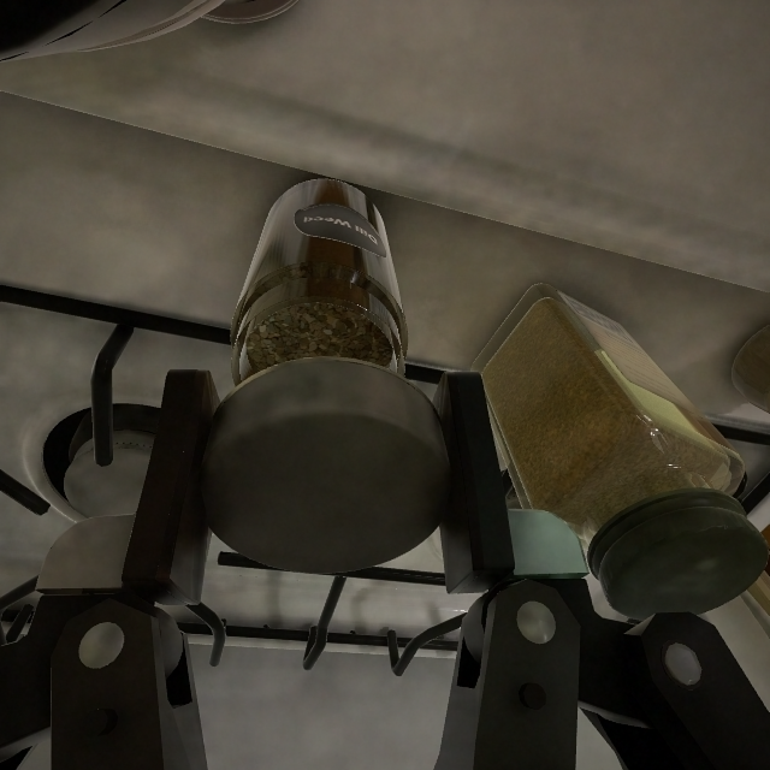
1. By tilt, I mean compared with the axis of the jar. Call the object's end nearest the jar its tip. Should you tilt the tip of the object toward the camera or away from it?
away

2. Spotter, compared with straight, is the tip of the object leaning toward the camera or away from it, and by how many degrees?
Toward the camera, 3°

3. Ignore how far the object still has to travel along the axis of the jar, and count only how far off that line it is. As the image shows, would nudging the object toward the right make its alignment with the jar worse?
Yes

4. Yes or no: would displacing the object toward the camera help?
Yes

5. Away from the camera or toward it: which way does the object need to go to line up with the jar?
toward
